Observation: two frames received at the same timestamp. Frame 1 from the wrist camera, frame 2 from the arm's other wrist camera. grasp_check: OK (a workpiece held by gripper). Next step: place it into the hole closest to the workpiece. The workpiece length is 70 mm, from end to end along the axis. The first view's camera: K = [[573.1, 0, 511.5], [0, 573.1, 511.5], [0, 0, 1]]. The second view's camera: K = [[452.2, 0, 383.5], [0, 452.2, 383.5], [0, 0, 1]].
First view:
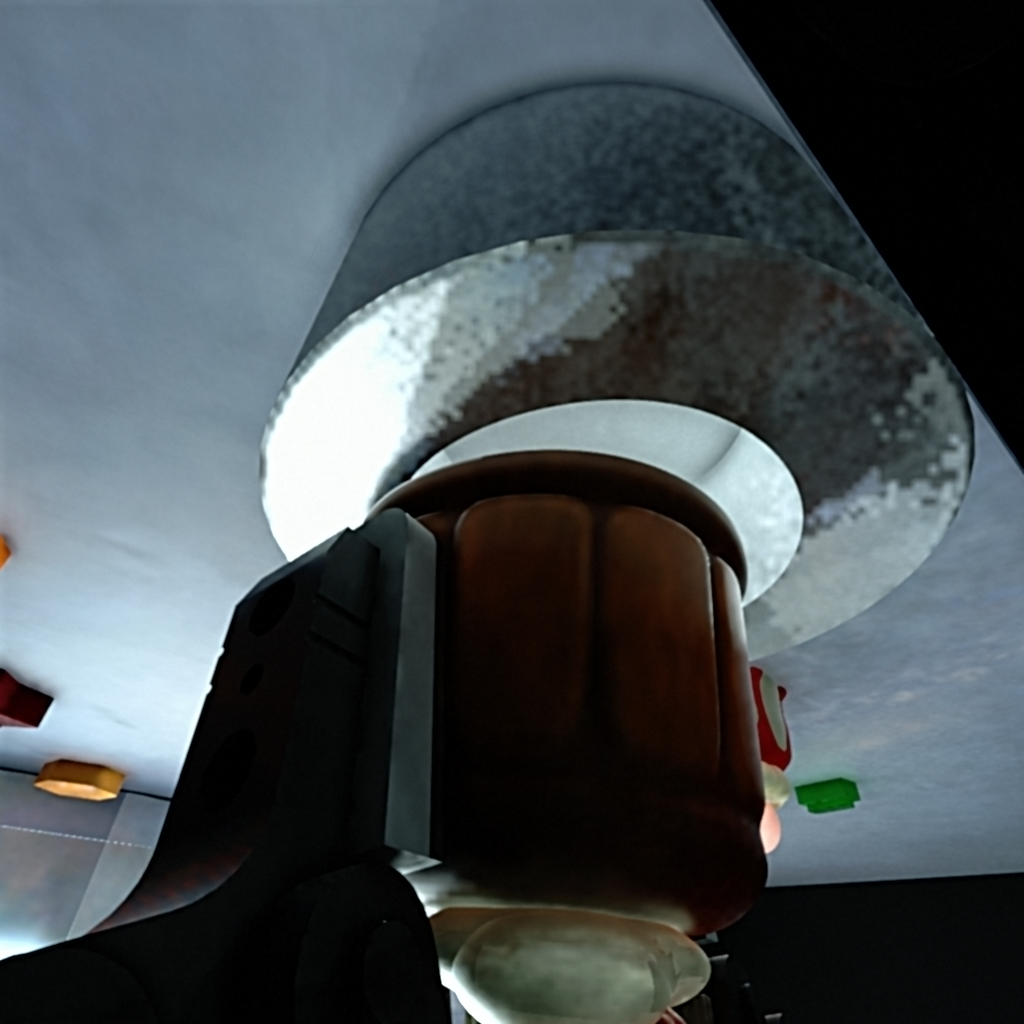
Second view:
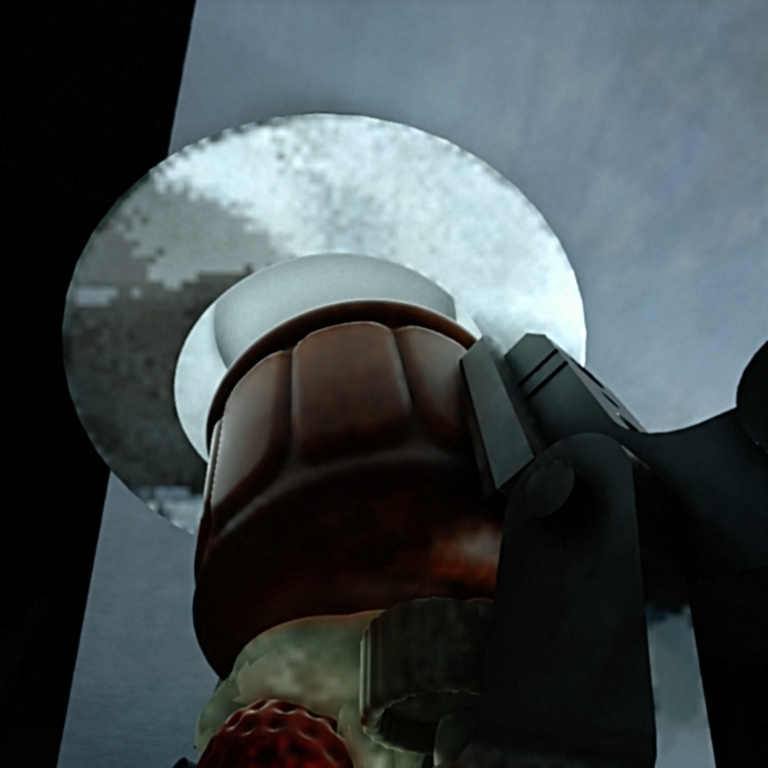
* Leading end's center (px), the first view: [548, 575]
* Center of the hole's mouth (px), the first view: [592, 556]
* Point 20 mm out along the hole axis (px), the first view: [597, 670]
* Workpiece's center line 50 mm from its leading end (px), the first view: [533, 944]
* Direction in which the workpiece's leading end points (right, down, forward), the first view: [0.07, -0.79, 0.61]
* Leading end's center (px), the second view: [364, 432]
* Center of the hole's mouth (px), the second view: [339, 405]
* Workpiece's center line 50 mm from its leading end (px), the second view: [401, 679]
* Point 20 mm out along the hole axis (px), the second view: [341, 468]
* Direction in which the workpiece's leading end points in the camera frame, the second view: [-0.13, -0.53, 0.84]
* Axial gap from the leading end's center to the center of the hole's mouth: 2.2 mm
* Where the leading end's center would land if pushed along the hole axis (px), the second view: [363, 426]
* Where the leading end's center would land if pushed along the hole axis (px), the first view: [548, 564]
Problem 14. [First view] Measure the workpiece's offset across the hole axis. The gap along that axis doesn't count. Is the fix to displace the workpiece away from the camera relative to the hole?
No
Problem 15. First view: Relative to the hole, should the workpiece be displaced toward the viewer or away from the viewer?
Toward the viewer
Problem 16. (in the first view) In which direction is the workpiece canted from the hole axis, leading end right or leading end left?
Right
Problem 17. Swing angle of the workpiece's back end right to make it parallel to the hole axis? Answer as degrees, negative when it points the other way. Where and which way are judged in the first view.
2
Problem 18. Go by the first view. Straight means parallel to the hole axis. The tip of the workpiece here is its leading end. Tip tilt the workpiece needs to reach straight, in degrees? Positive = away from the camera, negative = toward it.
+2°
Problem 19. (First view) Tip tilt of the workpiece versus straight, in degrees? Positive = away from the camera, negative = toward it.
-2°
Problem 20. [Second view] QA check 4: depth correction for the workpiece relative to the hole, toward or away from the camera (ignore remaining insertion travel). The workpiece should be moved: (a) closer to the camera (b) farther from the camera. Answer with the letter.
a
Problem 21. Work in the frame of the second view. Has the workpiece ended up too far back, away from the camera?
Yes
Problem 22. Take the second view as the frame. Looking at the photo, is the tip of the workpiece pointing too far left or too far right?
It's pointing too far left.
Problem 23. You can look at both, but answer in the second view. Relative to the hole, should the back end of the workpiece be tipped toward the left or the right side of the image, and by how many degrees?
Toward the left side, 2 degrees
